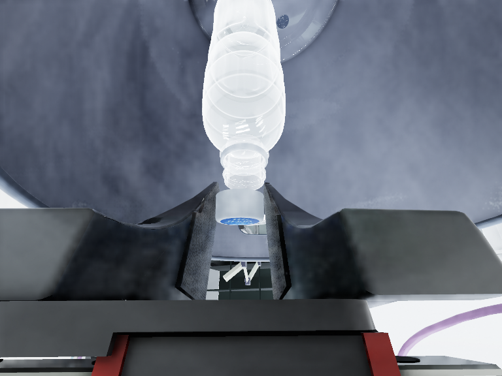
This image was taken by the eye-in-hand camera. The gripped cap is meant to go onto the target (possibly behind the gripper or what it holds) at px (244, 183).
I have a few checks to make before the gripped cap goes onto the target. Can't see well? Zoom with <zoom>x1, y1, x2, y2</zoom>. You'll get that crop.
<zoom>200, 140, 300, 240</zoom>
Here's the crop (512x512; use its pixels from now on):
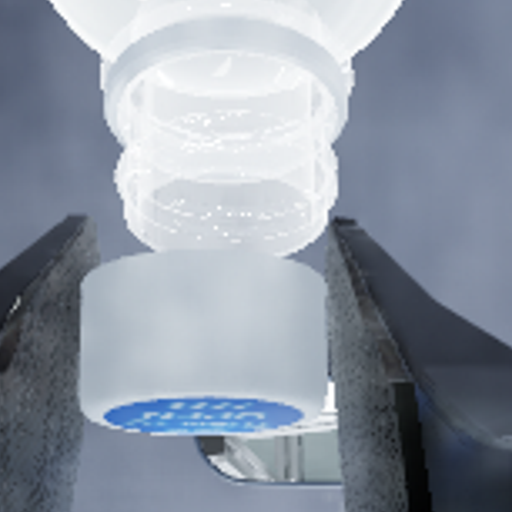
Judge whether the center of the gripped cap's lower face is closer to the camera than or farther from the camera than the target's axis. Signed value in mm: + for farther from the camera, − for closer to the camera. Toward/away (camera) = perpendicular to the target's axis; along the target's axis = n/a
9
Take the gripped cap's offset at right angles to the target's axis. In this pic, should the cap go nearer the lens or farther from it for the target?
Nearer
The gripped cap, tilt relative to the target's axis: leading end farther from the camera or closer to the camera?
Closer
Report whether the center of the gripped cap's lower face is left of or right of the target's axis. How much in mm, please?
Left, 3 mm
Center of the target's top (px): [226, 220]
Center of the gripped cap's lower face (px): [204, 289]
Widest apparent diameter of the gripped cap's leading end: 245 px
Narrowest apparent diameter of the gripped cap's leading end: 74 px
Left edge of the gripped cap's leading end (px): [81, 289]
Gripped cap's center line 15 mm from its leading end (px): [204, 405]
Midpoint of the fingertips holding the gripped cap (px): [204, 199]
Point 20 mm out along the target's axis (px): [228, 373]
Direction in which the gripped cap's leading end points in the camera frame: [-0.02, -0.94, 0.34]
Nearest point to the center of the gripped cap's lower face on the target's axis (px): [227, 255]
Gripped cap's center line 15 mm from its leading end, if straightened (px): [203, 400]
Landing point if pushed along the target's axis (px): [204, 255]
